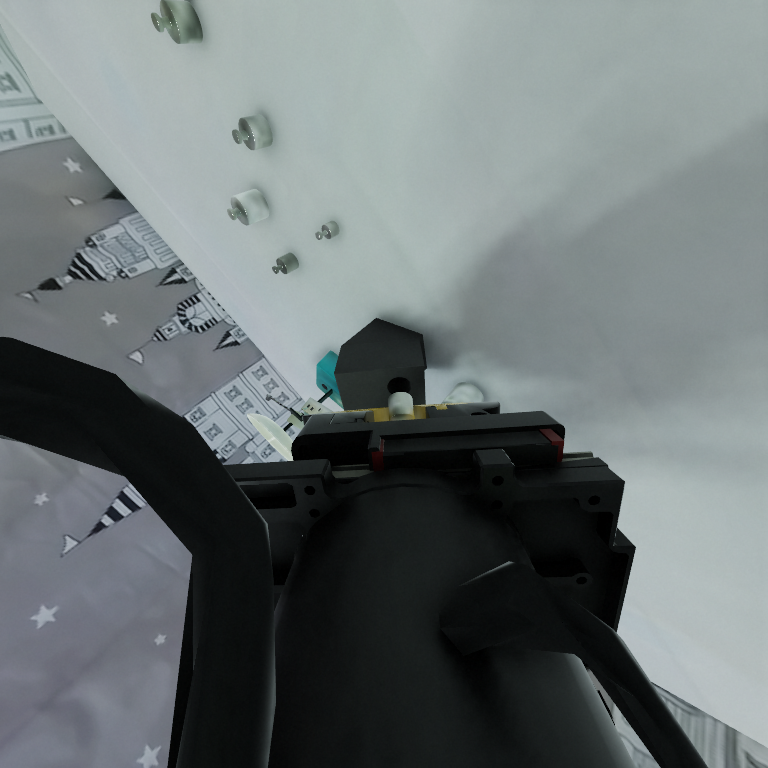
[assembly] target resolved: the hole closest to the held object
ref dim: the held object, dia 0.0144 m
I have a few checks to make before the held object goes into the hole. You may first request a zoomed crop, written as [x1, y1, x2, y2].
[350, 350, 450, 450]
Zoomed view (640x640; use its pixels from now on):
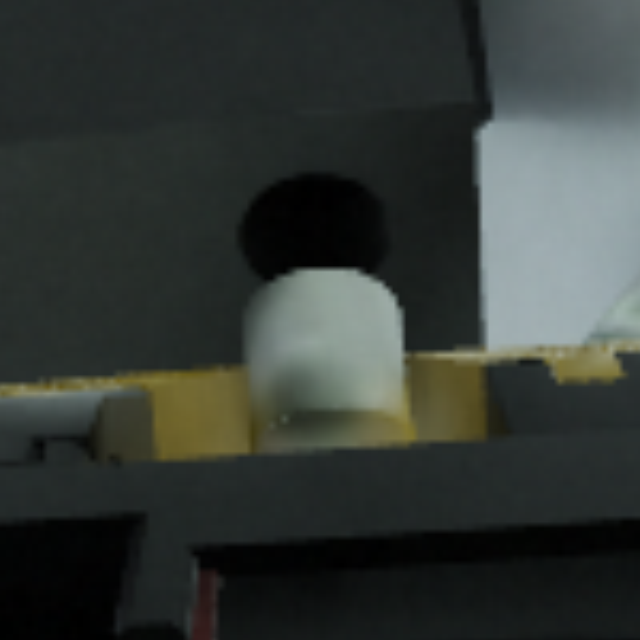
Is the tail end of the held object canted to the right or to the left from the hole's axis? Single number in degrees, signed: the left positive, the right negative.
-1.2
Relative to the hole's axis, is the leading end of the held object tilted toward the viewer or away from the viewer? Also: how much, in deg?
14.2° toward
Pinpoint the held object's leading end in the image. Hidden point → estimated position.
x=320, y=311
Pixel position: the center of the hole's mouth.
x=315, y=236
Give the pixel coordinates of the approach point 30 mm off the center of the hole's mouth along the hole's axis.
x=327, y=452
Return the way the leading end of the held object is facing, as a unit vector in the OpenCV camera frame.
[-0.03, -0.78, 0.63]
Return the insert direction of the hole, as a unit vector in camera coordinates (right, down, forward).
[0.01, -0.60, 0.80]
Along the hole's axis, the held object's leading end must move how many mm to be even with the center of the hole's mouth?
13.4 mm
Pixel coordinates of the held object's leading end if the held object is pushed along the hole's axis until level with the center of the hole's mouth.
x=315, y=223
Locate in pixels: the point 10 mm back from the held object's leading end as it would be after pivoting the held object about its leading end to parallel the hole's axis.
x=324, y=385
